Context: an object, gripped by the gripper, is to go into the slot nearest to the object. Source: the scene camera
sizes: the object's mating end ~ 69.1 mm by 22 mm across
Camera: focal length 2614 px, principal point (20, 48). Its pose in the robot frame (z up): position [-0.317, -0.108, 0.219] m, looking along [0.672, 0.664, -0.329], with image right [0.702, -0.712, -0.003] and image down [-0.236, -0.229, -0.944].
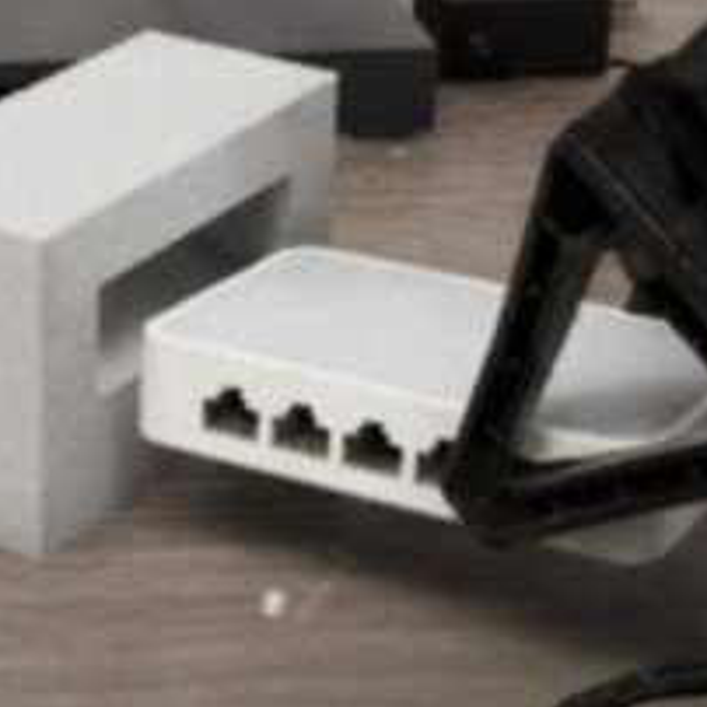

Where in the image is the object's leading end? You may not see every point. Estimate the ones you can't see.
(214, 334)

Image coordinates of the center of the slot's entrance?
(198, 281)

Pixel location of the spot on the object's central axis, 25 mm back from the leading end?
(327, 360)

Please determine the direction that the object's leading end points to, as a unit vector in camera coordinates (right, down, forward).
[-0.84, -0.15, 0.53]

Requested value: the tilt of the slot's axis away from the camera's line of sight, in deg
61

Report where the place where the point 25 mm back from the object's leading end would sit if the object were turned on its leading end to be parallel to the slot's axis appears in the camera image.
(323, 367)

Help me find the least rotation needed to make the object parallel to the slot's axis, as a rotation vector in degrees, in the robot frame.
[2, 0, -3]

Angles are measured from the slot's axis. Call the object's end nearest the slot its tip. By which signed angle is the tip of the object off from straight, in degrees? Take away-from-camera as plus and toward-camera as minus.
-2°

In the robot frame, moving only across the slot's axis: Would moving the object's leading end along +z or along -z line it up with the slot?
+z

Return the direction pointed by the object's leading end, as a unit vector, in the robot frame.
[-0.20, 0.98, -0.03]

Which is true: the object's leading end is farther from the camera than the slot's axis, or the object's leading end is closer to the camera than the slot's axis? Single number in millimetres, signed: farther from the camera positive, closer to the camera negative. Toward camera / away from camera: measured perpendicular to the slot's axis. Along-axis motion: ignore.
-1

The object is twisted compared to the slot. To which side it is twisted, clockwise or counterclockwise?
Clockwise

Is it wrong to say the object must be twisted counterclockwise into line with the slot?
No
